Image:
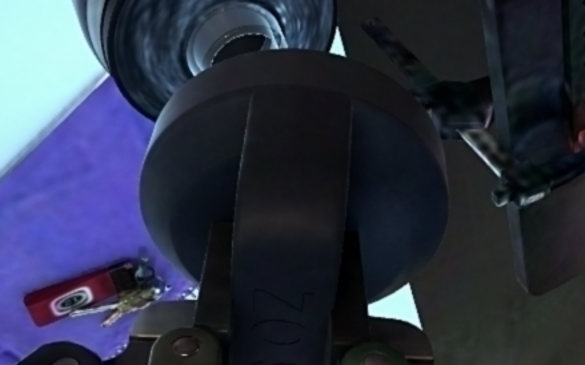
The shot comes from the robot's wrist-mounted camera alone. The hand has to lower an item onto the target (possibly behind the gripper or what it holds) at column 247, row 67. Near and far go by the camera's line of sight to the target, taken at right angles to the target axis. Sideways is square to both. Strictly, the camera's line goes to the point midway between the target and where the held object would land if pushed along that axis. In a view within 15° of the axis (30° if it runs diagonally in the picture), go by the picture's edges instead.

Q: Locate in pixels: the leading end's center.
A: (296, 173)
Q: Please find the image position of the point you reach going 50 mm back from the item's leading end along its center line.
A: (280, 332)
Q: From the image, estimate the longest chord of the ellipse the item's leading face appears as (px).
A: 296 px
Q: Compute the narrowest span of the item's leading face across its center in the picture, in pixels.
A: 223 px
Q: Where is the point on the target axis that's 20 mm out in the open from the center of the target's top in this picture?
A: (269, 105)
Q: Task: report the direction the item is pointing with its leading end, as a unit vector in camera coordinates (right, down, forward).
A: [0.07, -0.62, 0.78]
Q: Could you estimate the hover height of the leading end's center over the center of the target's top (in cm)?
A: 4.75 cm
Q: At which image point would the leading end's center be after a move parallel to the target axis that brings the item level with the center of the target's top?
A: (238, 73)
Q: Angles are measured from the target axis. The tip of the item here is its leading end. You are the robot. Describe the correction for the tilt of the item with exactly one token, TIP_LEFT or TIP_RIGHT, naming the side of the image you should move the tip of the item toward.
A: TIP_LEFT
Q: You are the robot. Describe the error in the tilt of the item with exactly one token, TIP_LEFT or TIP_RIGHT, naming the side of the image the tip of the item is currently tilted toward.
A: TIP_RIGHT
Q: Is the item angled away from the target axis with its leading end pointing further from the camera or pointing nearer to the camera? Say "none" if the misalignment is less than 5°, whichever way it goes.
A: Further
